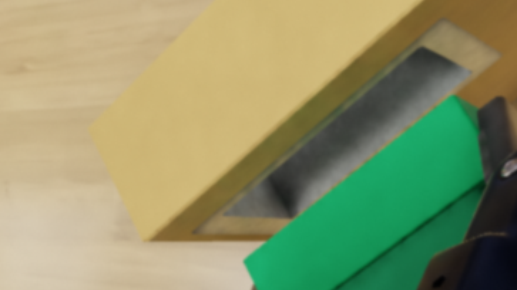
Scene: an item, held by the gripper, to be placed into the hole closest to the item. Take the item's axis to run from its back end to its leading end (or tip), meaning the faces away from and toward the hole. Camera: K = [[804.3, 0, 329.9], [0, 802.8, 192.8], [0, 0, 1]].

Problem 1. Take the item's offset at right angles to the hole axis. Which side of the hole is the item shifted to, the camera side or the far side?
The camera side, 2.5 mm.
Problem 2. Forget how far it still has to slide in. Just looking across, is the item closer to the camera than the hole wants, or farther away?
closer
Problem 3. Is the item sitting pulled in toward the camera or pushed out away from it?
Pulled in toward the camera, 2.5 mm.
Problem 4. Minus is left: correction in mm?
0.9 mm
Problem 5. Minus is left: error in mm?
-0.9 mm
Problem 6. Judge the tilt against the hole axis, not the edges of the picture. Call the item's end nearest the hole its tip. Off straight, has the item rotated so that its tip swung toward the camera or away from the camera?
Away from the camera
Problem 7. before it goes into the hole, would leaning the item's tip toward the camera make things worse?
no
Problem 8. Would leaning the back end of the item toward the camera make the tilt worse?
Yes
